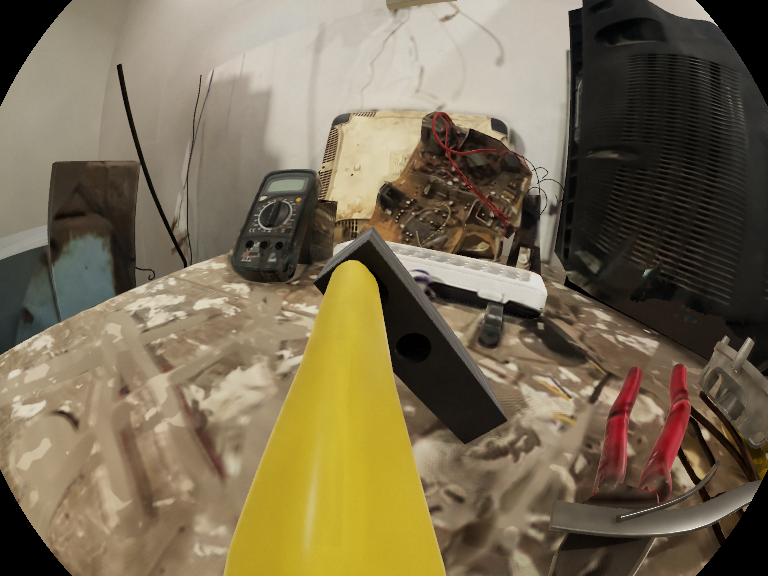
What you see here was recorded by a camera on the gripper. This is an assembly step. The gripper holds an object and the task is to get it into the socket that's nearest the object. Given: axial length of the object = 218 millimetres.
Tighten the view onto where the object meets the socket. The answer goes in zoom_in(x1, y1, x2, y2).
zoom_in(240, 190, 460, 410)
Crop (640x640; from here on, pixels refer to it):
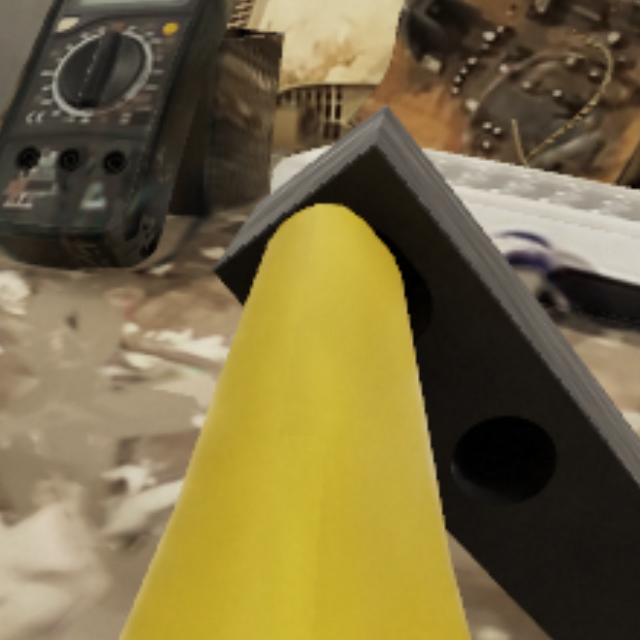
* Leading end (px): (334, 263)
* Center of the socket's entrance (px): (363, 294)
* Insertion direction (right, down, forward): [0.00, -0.35, 0.94]
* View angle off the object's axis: 21°
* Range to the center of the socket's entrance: 9.8 cm
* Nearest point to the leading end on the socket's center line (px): (361, 303)
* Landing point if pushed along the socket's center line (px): (336, 255)

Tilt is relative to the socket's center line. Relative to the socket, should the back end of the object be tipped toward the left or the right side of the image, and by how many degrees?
Toward the left side, 4 degrees

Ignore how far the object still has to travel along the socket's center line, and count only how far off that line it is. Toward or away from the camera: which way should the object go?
Away from the camera

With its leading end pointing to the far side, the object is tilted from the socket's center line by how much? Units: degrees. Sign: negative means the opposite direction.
-1
